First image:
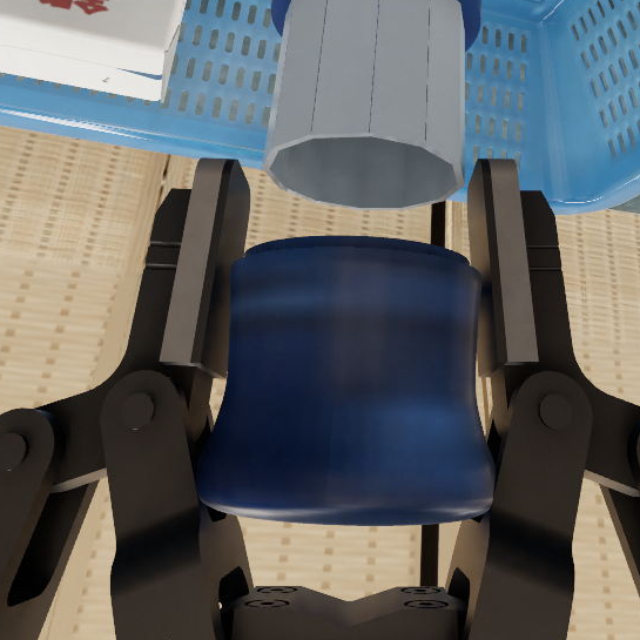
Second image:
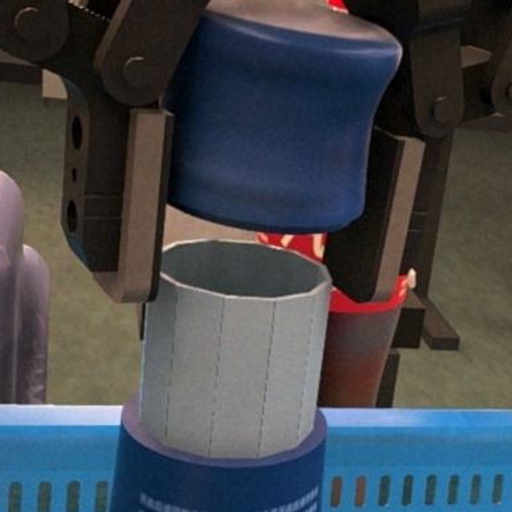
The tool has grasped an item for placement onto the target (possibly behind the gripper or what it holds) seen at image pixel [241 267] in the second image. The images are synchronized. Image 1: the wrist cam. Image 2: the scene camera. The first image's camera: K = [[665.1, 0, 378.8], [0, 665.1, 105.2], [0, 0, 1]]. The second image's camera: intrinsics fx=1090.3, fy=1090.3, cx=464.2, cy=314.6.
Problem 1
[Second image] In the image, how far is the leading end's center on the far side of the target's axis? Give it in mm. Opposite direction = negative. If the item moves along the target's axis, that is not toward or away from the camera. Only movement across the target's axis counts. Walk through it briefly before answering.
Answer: The second image: leading end at (253, 198), target at (241, 267)
The first image: leading end at (357, 263), target at (363, 177)
Let g be the gap along the axis, d the offset away from the second image's camera, and s the offset to the right in the second image
s ≈ 1.0 mm
In the second image it looks 14.3 mm out along the axis: 0.95 g + 0.32 d = 14.3
In the first image it looks 15.9 mm out along the axis: 0.93 g - 0.35 d + 0.15 s = 15.9
Solving: g = 15.9 mm, d = -2.6 mm
=> -2.6

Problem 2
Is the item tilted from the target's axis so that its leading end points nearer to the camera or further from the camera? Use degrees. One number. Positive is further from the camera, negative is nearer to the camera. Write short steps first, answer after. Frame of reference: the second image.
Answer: If it were straight, the item would be seen about 75° from end-on
It's seen about 73° from end-on
Its rear end leans 75 - 73 = 2° nearer to the camera, so its leading end points further from the camera
=> 2

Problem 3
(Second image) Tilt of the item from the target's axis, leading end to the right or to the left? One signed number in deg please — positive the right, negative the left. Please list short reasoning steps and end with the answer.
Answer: Leading end at (253, 198)
30 mm back along its center line: (276, 55)
If it were straight, that would be at (268, 53)
The difference has a component of 8.0 px to the right
At about 5.16 px/mm, that's 8.0 / 5.16 = 1.6 mm
Its rear end leans asin(1.6 / 30) = 3° that way, so its leading end points to the left
=> -3

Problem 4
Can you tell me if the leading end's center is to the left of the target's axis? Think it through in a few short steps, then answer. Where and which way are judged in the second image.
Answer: Leading end at (253, 198), target at (241, 267)
Gap along the axis ≈ 16.0 mm
Pushed straight on, it lands at (246, 271)
Its miss has a component of 5.0 px to the right
Scale that way ≈ 4.78 px/mm
Offset = 5.0 / 4.78 = 1.0 mm
=> no
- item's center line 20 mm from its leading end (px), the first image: (351, 380)
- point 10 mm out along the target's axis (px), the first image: (359, 227)
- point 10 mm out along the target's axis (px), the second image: (246, 222)
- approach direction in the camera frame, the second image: [-0.16, 0.93, 0.34]
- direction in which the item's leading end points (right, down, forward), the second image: [-0.22, 0.91, 0.36]
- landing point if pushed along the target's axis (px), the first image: (363, 182)

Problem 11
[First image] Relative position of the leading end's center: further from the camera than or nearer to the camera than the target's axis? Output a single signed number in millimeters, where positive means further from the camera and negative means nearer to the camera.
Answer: 2.7

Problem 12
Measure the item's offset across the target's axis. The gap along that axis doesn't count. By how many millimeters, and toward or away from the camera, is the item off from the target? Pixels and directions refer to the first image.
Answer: 2.7 mm away from the camera.

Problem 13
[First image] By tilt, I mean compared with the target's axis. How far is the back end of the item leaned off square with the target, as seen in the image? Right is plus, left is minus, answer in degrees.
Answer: 2°
